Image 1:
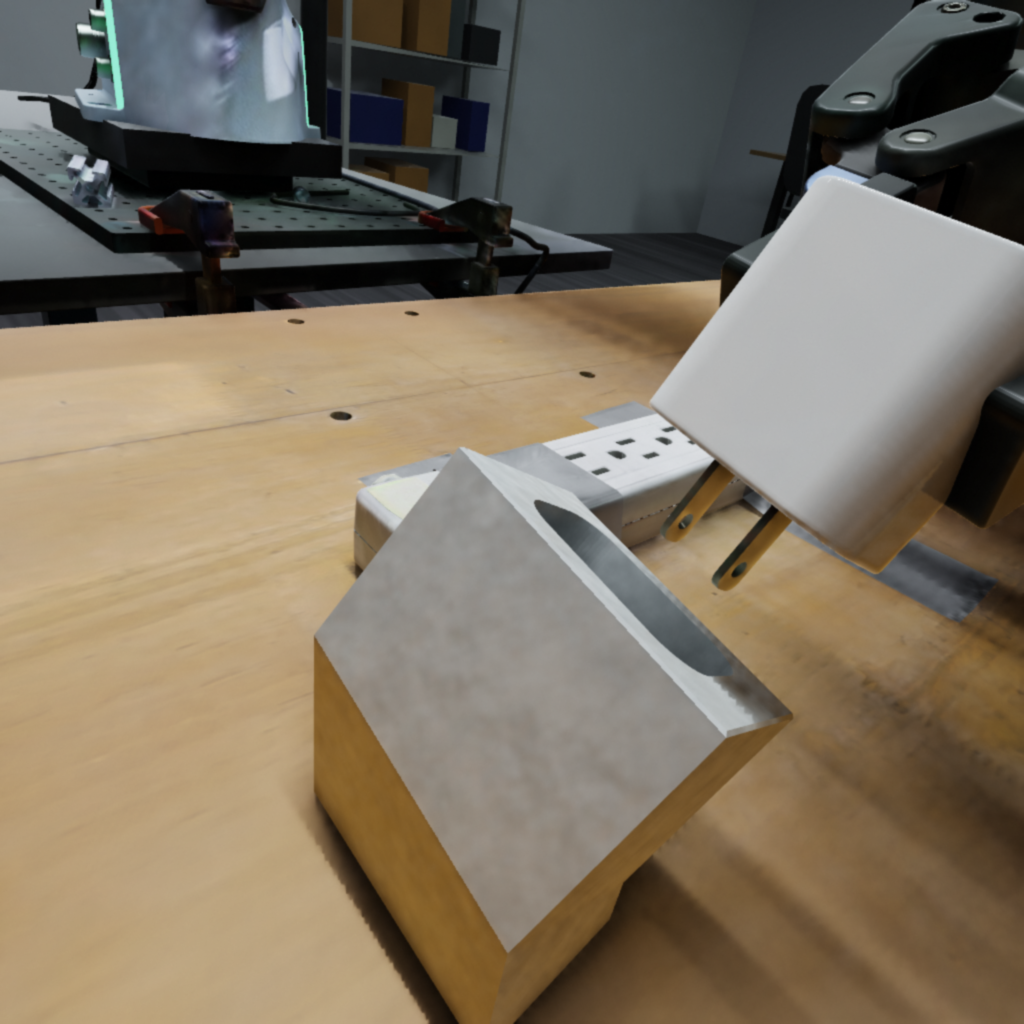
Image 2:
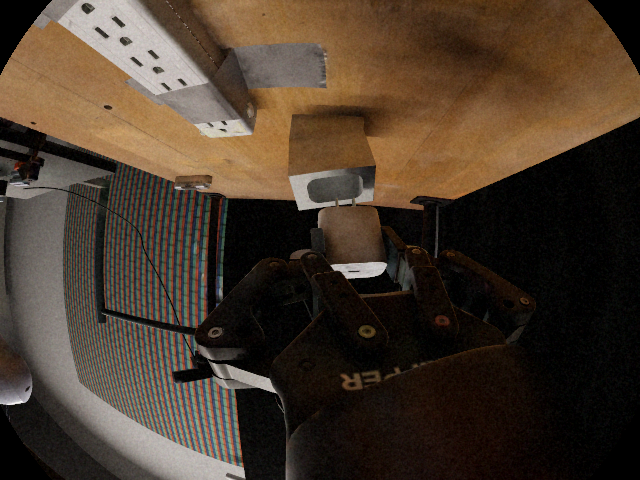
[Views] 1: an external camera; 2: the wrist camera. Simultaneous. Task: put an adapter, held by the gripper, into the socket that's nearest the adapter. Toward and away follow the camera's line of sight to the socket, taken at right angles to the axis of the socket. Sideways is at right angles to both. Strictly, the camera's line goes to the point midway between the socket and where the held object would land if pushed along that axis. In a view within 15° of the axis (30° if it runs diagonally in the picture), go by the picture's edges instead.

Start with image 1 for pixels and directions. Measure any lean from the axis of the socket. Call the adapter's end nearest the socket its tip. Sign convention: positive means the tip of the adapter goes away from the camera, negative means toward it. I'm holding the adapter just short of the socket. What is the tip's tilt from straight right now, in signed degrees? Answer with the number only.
2.7

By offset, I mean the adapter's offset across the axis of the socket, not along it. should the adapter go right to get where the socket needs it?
no

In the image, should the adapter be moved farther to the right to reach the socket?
No

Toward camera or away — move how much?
3.2 mm away from the camera.

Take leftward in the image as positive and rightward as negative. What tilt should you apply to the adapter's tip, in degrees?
2.7°

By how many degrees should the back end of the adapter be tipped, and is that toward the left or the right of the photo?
2.7°, toward the right.
